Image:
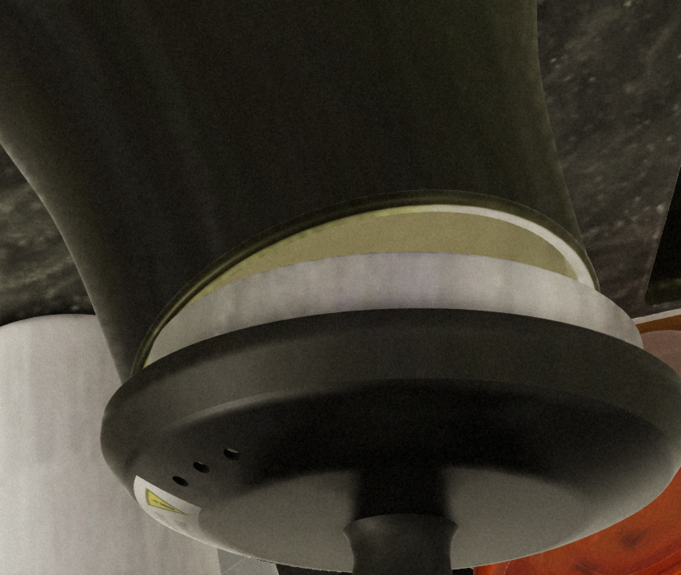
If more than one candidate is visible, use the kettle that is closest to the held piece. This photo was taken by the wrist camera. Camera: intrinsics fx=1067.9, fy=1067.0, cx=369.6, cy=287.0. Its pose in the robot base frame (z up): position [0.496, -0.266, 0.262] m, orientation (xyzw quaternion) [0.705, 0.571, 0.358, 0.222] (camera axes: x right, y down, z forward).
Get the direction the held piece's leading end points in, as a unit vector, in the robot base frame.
[-0.20, 0.25, -0.95]

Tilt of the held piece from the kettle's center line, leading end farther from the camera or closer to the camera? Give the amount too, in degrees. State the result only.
10.5° closer

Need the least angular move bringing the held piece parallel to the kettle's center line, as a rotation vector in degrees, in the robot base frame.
[-14, -12, 0]

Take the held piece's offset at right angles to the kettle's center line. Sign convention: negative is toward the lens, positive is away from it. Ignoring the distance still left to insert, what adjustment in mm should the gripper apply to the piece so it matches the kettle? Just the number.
22.6

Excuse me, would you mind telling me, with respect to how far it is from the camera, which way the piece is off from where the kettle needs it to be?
Too near the camera

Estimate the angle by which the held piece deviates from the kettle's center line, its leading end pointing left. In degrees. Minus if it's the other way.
-15.5

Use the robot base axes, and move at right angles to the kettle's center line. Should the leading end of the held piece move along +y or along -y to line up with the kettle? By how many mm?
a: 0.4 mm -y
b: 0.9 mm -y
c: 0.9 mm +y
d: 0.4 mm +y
b
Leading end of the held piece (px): (395, 372)
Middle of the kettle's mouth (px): (374, 379)
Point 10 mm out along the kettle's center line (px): (390, 427)
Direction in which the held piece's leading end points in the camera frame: [-0.02, -0.88, 0.48]
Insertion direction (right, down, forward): [-0.25, -0.72, 0.64]
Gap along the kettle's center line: 16.1 mm
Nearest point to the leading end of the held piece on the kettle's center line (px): (400, 458)
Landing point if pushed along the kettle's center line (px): (367, 291)
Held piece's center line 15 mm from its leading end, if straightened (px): (425, 459)
